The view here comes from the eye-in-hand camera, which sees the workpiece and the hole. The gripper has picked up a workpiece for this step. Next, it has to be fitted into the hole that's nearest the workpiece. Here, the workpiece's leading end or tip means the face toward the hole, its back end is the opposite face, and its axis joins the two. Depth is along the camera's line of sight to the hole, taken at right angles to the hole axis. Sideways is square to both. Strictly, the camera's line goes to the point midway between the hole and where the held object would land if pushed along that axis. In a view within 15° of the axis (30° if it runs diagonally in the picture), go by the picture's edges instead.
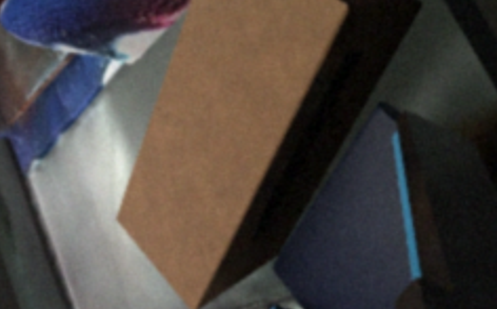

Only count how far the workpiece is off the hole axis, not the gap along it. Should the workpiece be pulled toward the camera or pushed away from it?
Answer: pulled
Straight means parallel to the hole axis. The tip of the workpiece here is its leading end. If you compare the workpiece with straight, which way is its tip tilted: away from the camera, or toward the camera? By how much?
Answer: Away from the camera, 5 degrees
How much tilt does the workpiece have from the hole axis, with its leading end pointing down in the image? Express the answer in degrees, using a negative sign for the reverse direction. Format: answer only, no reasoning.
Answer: -6
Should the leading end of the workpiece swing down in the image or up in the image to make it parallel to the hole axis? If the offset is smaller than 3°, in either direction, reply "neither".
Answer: Down
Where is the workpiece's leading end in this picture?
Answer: (320, 193)
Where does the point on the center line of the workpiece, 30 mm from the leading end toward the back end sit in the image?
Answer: (402, 283)
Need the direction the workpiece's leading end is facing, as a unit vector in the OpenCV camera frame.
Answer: [-0.59, -0.61, 0.53]
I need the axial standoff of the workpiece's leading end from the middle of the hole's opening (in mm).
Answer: 9 mm
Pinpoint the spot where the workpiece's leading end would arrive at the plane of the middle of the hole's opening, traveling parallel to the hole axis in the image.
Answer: (297, 172)
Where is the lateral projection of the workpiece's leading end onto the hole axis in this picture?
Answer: (322, 179)
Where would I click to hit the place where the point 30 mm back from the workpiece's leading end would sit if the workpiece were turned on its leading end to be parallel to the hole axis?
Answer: (412, 274)
